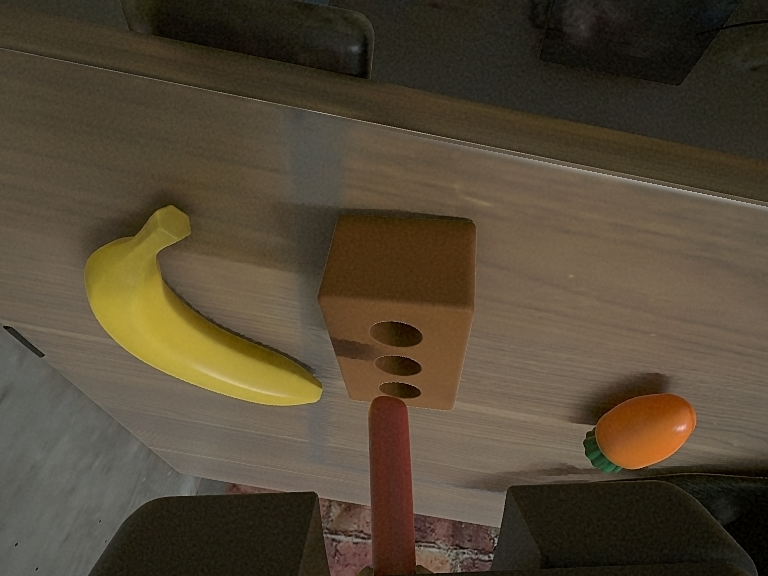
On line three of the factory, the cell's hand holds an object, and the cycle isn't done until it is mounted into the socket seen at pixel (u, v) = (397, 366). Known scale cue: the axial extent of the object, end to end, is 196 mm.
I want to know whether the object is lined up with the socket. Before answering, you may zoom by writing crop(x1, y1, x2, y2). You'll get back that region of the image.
crop(200, 226, 550, 576)
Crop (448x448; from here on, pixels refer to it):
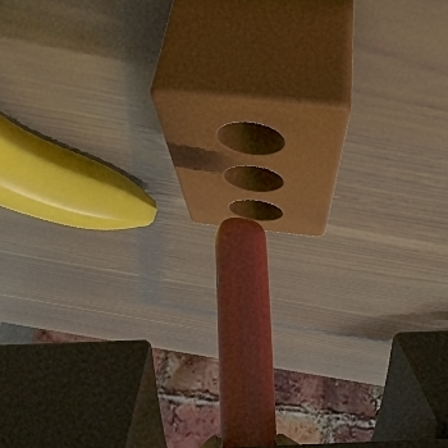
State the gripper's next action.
Swing the object's tail end 5° left and 5° to the far side, pivoting on its leading end. Shift the object 2.4 mm right and 10.0 mm to the far side. Then slide it straight in.
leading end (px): (239, 221)
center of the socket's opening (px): (253, 179)
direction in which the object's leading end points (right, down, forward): [0.04, -0.77, 0.63]
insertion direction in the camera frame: [0.13, -0.82, 0.56]
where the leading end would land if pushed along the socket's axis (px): (247, 165)
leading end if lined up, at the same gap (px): (246, 234)
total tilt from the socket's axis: 7°
